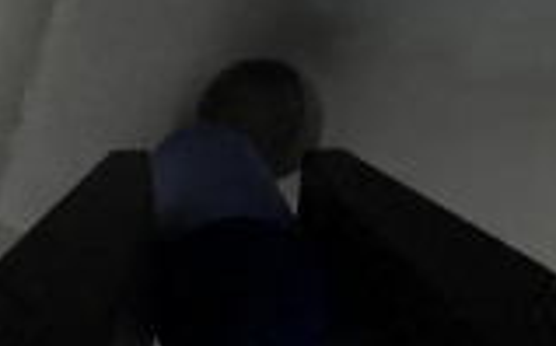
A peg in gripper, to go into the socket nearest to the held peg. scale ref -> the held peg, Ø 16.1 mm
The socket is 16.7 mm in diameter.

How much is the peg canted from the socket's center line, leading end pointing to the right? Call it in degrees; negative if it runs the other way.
+1
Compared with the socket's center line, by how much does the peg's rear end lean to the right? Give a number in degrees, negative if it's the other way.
-1
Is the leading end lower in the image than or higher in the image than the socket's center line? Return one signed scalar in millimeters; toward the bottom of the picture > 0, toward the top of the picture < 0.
+8
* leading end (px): (204, 182)
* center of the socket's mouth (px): (261, 121)
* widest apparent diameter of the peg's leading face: 122 px
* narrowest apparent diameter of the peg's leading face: 118 px
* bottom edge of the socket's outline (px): (260, 182)
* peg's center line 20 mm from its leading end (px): (216, 221)
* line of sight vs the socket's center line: 12 degrees
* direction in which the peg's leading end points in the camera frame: [0.00, -0.15, 0.99]
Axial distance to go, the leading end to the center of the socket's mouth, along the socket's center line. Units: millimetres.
Can't tell exactly from nearly end-on: roughly 0 to 11 mm. A side view would settle it.
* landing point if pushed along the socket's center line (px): (202, 177)
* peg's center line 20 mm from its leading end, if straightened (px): (218, 220)
